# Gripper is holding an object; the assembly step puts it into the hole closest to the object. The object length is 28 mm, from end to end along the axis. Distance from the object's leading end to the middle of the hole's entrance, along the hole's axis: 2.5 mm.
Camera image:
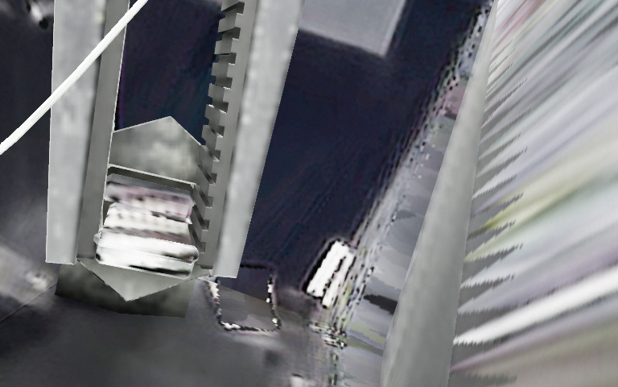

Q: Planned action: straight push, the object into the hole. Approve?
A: No. Swing the object's tail end 3 degrees right and 16 degrees up in the image, pivoting on its leading end. Then guide it straight in.
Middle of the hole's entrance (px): (149, 208)
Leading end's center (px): (148, 206)
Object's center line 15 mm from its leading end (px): (146, 230)
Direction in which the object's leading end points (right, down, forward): [-0.21, -0.29, 0.93]
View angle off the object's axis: 18 degrees
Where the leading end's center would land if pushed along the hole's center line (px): (148, 206)
